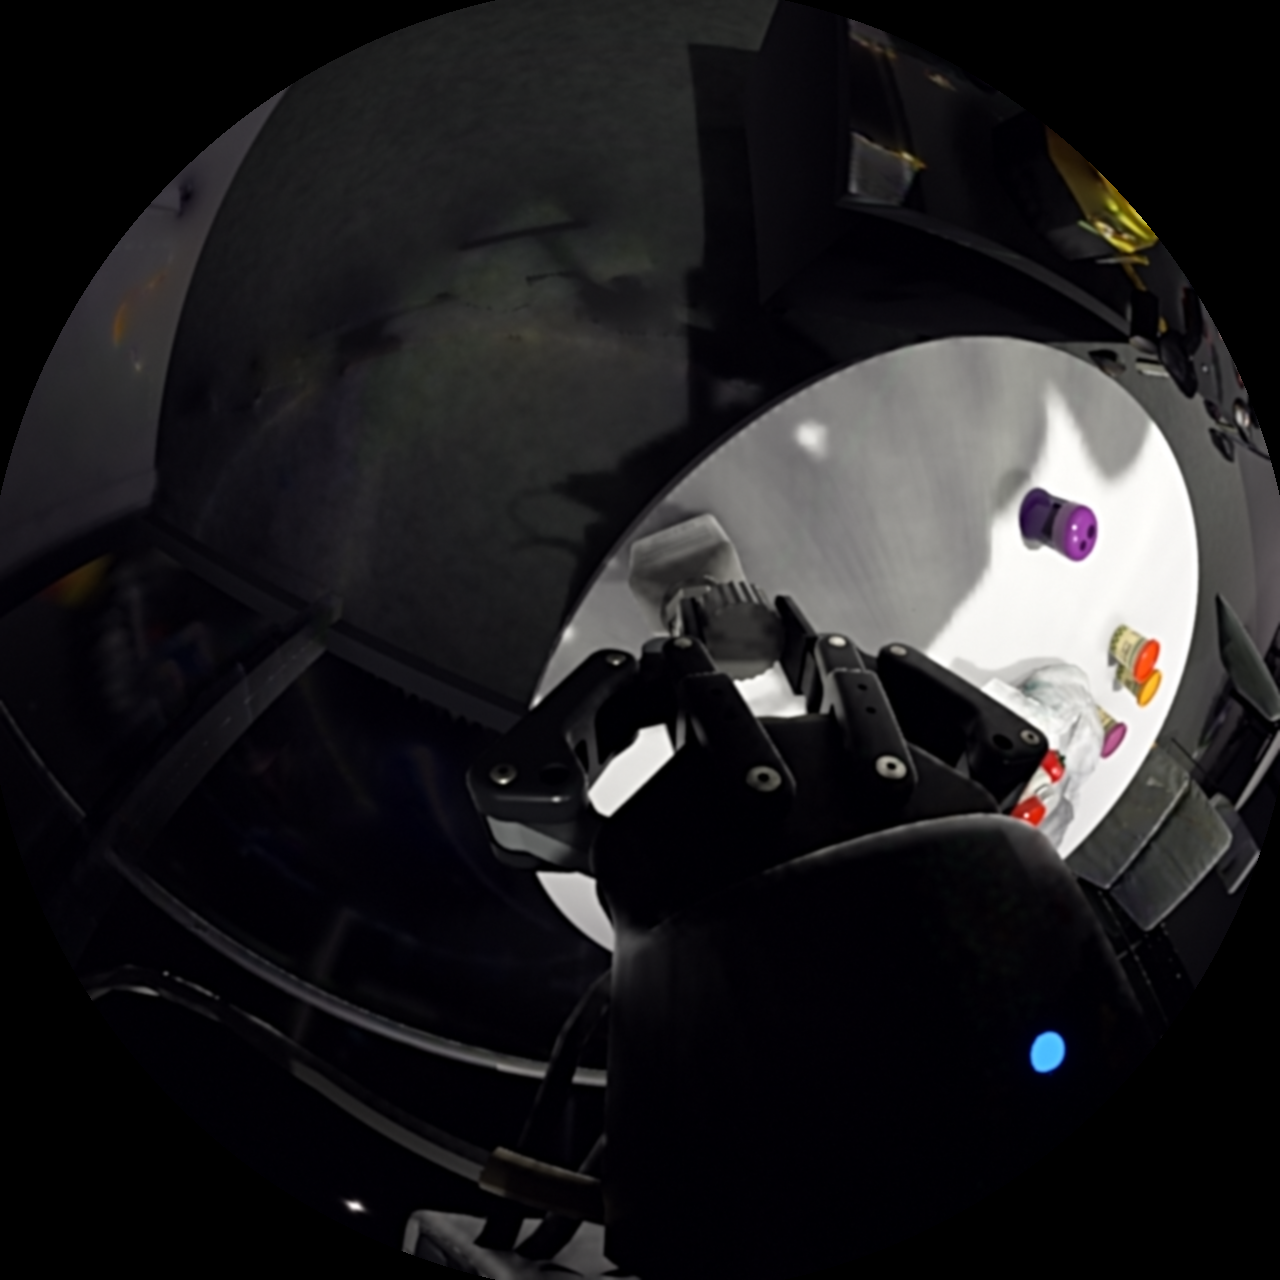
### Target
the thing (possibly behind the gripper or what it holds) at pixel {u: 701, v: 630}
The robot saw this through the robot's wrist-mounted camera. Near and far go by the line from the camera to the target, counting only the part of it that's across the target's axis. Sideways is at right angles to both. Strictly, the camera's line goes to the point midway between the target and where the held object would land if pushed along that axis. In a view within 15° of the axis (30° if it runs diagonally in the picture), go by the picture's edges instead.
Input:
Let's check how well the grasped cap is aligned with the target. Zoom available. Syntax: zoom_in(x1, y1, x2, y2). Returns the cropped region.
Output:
zoom_in(630, 490, 850, 710)
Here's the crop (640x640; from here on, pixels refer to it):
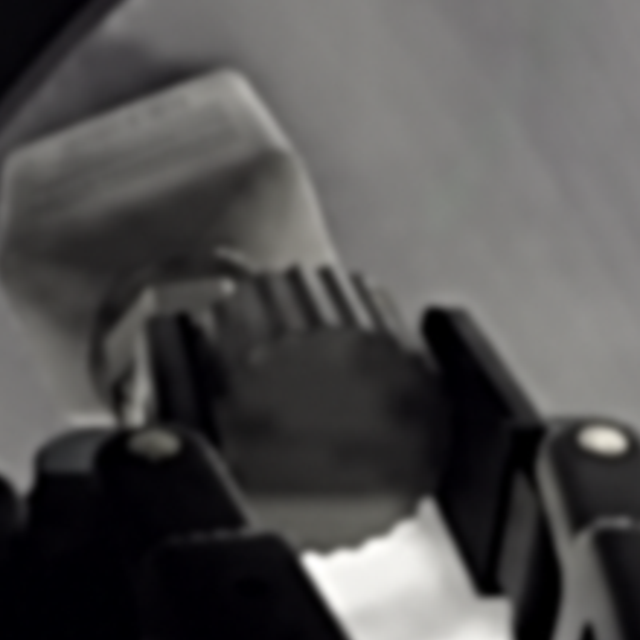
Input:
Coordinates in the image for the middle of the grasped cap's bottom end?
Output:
[300, 380]
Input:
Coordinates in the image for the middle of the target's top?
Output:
[206, 409]
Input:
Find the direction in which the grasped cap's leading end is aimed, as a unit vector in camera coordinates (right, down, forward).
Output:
[0.01, -0.47, 0.88]
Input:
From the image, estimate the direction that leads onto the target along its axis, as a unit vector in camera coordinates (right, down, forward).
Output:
[0.01, -0.46, 0.89]
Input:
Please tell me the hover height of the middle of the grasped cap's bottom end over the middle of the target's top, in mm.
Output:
9 mm
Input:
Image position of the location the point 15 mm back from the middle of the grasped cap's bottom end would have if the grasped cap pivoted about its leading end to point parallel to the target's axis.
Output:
[322, 433]
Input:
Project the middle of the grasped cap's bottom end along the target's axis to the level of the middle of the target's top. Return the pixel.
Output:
[288, 352]
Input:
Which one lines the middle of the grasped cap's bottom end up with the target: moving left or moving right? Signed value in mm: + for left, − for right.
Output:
13
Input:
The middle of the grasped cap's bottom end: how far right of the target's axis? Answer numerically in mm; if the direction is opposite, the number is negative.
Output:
13
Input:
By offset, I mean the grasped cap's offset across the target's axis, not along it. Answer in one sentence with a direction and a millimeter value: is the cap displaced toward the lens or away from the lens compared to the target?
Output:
It is displaced 4 mm toward the lens.
